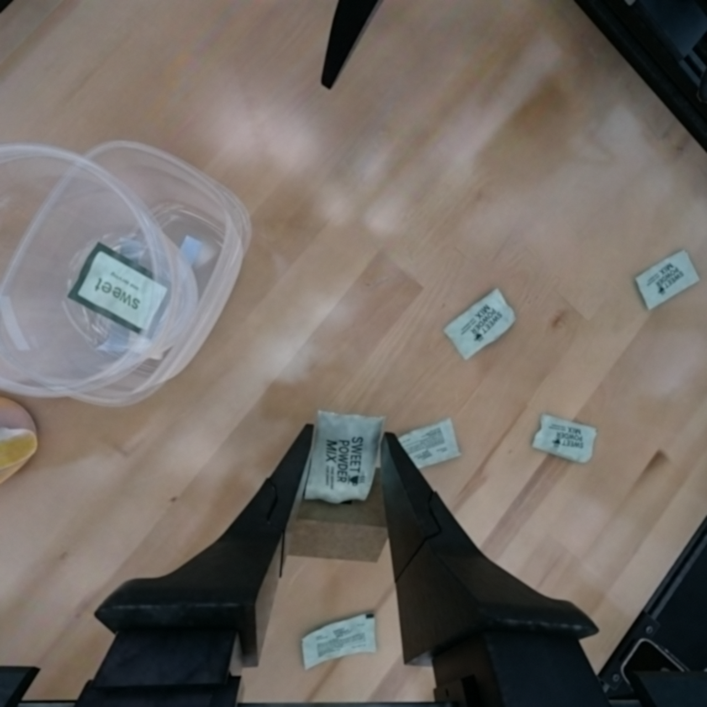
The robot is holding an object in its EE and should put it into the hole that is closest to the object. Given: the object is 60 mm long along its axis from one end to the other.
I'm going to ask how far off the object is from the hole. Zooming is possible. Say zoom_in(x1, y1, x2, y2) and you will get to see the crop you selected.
zoom_in(260, 390, 410, 540)
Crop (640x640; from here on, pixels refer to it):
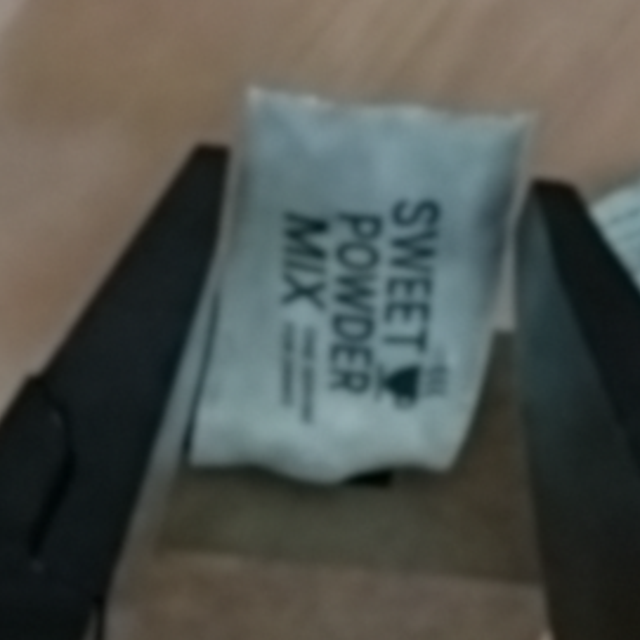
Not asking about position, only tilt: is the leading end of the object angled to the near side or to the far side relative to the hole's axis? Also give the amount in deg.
Near side, 0.9 deg
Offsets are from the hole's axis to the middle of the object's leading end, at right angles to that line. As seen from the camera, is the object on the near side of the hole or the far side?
near
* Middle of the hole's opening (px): (275, 451)
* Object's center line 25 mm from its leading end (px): (349, 334)
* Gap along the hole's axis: 1.4 mm
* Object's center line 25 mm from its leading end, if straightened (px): (354, 338)
